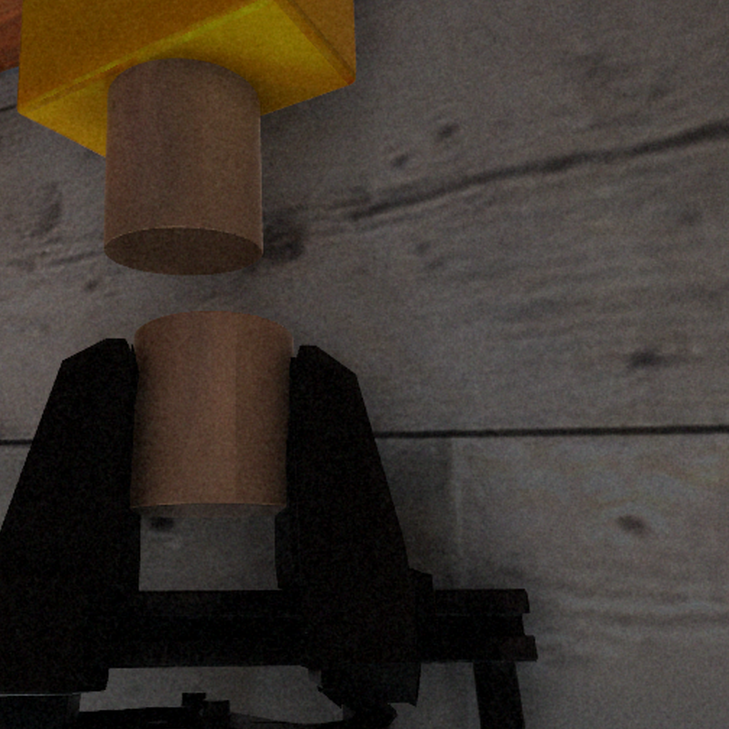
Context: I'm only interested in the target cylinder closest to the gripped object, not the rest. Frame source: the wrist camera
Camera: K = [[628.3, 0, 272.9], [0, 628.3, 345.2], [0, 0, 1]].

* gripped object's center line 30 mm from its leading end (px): (211, 509)
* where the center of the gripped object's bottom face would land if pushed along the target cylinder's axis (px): (214, 259)
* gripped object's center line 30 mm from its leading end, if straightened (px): (213, 509)
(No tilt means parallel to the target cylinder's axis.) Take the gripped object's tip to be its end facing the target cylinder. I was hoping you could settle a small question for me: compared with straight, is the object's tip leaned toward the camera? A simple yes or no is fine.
No
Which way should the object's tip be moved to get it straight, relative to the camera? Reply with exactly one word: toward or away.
toward
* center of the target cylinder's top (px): (184, 255)
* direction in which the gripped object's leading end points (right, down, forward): [-0.02, -0.94, 0.33]
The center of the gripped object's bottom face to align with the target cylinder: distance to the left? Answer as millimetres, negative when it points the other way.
5.6
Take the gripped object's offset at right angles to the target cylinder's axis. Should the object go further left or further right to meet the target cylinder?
left
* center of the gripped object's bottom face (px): (214, 340)
